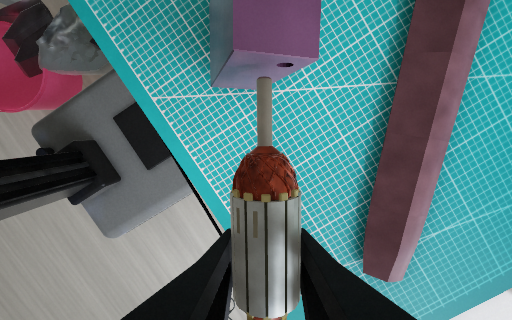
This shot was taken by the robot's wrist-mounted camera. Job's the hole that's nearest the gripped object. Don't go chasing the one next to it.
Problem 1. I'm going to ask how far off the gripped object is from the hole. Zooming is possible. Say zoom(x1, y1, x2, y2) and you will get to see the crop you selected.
zoom(180, 30, 320, 170)
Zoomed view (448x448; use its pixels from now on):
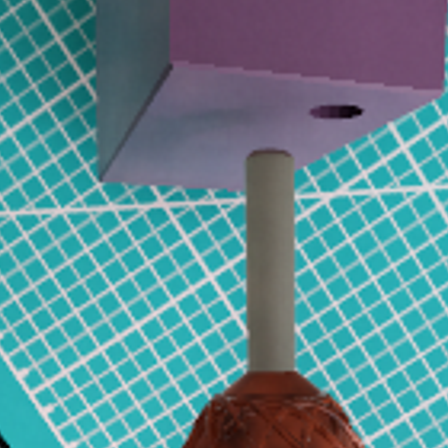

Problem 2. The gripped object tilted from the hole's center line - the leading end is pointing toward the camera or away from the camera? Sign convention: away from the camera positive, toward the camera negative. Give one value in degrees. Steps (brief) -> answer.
If it were straight, the gripped object would be seen about 78° from end-on
It's seen about 77° from end-on
Its tail end leans 78 - 77 = 1° toward the camera, so its leading end points away from the camera
=> 1
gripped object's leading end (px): [269, 153]
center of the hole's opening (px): [335, 112]
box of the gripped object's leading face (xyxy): [244, 146, 294, 158]
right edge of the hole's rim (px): [363, 111]
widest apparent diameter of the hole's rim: 54 px
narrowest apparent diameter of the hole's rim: 15 px
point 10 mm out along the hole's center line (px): [333, 189]
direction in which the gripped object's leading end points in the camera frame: [-0.02, -0.99, -0.12]
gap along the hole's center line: 5.8 mm
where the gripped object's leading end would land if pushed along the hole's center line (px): [270, 107]
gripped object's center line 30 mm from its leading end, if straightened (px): [265, 381]
